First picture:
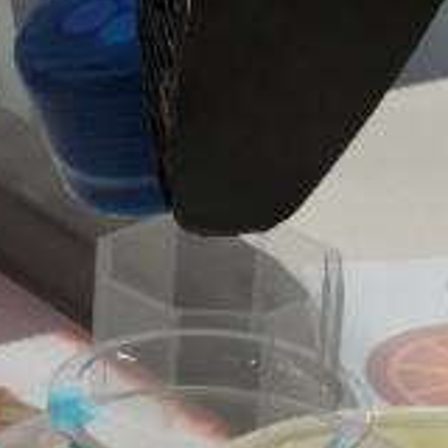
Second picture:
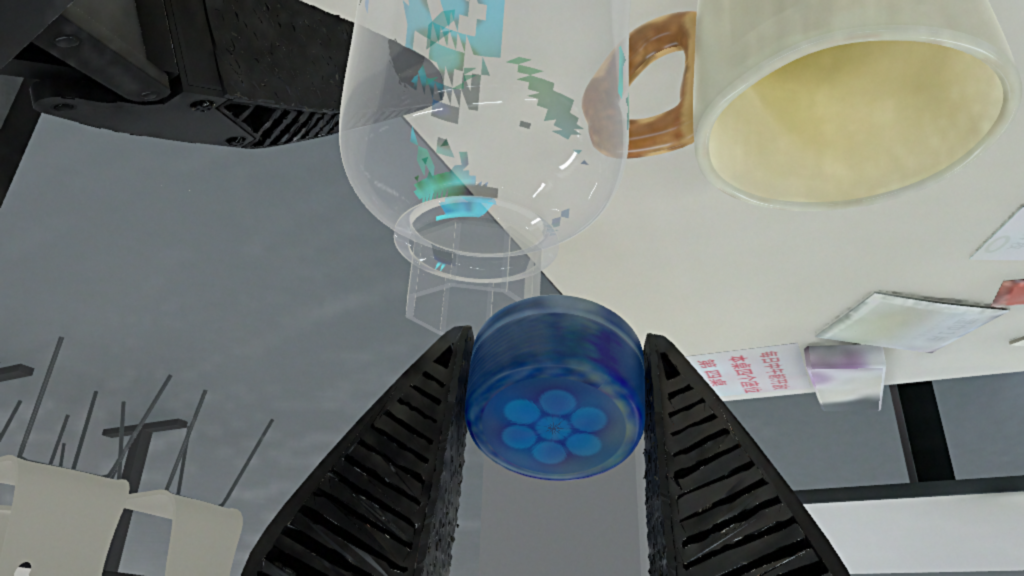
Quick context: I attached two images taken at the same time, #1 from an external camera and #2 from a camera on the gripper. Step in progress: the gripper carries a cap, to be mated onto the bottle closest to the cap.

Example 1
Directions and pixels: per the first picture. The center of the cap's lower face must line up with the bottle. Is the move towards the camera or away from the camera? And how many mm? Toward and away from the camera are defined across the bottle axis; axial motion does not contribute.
Towards, 16 mm
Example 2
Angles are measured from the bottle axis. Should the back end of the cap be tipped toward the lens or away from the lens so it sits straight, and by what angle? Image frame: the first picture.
Away from the lens, 8.0°
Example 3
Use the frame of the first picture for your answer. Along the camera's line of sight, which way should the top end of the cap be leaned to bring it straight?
Away from the camera
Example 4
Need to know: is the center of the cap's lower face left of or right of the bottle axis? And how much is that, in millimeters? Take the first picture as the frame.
Left, 2 mm
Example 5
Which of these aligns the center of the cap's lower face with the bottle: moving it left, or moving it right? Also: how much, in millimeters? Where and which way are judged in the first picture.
Right, 2 mm
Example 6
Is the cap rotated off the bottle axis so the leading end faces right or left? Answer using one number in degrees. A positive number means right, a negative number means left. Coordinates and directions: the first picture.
23.9
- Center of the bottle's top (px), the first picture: (219, 263)
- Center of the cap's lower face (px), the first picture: (210, 128)
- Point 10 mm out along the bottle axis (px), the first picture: (225, 169)
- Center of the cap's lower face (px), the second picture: (557, 359)
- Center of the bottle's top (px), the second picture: (470, 313)
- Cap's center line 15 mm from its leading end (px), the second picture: (553, 421)
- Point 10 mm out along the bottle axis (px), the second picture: (466, 364)
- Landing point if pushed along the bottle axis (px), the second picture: (558, 321)
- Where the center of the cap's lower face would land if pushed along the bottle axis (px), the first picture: (206, 197)
